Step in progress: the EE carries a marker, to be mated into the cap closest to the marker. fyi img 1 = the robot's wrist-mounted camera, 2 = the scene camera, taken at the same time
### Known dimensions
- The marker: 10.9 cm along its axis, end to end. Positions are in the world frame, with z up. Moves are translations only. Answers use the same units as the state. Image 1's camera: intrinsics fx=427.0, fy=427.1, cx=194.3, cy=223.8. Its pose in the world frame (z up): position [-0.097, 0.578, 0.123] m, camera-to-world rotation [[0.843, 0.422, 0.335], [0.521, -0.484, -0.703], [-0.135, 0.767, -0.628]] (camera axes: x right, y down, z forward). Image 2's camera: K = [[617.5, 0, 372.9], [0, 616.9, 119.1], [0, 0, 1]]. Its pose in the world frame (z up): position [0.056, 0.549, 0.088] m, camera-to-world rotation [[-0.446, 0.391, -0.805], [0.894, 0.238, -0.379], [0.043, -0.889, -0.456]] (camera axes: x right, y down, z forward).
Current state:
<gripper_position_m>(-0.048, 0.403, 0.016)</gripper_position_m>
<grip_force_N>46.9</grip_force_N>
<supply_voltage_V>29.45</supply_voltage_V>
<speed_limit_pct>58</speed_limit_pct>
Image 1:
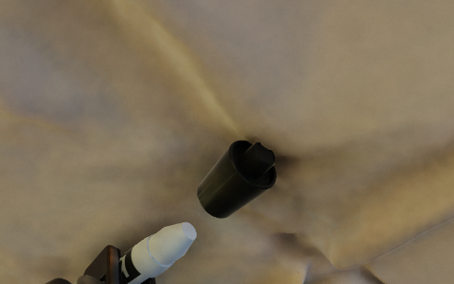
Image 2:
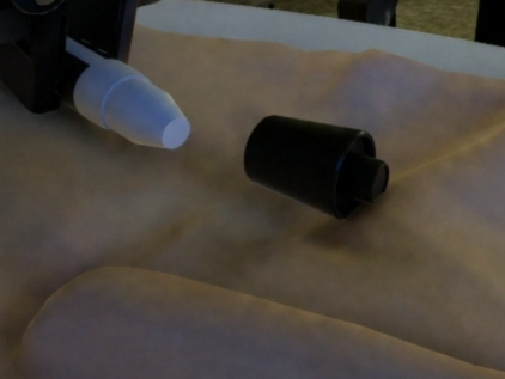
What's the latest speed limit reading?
58%

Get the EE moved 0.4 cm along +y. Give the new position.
(-0.048, 0.407, 0.016)
